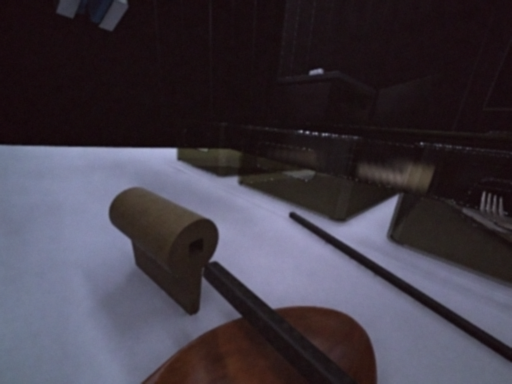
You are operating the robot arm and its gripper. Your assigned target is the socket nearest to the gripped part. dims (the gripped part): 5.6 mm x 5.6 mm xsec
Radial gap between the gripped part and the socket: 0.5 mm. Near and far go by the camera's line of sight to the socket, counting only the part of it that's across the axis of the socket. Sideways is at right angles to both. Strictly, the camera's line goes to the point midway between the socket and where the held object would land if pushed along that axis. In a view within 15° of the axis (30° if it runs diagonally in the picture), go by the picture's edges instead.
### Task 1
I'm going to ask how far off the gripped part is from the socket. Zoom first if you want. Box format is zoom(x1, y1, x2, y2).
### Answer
zoom(170, 210, 290, 330)
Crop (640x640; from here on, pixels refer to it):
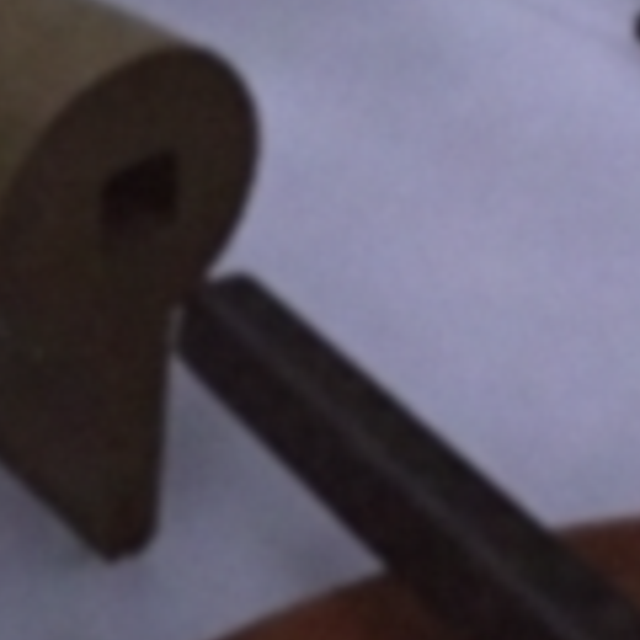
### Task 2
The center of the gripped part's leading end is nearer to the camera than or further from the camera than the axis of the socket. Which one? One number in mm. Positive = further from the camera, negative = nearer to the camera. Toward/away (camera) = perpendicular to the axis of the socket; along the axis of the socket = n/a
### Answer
+3.7
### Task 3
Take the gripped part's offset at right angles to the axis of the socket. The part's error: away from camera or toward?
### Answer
Away from the camera.
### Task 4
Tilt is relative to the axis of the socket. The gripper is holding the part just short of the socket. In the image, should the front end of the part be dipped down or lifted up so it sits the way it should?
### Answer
down
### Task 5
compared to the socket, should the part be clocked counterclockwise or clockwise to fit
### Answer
counterclockwise
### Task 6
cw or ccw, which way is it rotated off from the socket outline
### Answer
cw
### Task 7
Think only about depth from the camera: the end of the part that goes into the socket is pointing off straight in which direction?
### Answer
Away from the camera
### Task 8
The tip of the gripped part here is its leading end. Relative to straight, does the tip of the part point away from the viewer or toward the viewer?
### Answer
away
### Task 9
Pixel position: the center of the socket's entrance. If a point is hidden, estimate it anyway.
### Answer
[140, 202]
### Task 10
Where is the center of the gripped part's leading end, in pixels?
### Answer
[205, 306]
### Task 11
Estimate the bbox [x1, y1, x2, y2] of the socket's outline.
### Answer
[99, 143, 179, 264]
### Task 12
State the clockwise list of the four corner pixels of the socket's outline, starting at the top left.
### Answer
[99, 179], [179, 143], [177, 224], [100, 264]
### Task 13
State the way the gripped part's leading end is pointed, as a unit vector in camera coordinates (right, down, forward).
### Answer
[-0.71, -0.30, 0.63]
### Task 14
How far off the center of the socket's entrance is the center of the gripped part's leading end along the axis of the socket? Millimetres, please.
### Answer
6.7 mm
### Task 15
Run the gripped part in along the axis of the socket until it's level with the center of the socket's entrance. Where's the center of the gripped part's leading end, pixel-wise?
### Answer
[140, 263]
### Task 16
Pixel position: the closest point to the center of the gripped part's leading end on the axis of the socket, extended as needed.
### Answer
[205, 244]
